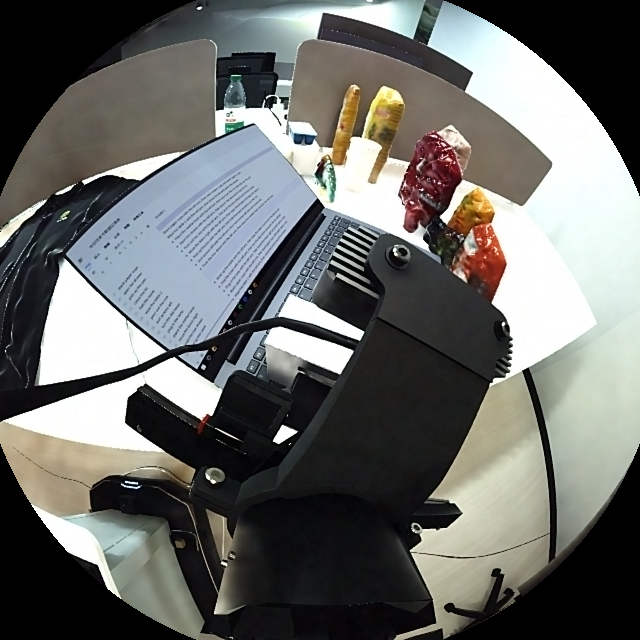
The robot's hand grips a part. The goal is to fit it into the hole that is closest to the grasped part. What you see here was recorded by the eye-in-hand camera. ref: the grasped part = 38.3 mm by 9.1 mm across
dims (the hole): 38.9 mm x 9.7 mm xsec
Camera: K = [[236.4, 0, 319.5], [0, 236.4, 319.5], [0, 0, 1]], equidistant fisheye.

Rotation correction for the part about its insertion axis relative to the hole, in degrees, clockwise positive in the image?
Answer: -9

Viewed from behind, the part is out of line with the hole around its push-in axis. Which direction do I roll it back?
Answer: Counterclockwise

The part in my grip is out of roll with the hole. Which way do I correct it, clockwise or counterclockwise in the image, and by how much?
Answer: Counterclockwise, by 9°.

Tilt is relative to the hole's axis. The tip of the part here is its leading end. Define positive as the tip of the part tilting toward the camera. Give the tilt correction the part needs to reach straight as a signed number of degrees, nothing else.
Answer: 7

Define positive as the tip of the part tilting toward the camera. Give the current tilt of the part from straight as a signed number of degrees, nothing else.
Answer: -7

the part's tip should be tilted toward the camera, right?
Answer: yes
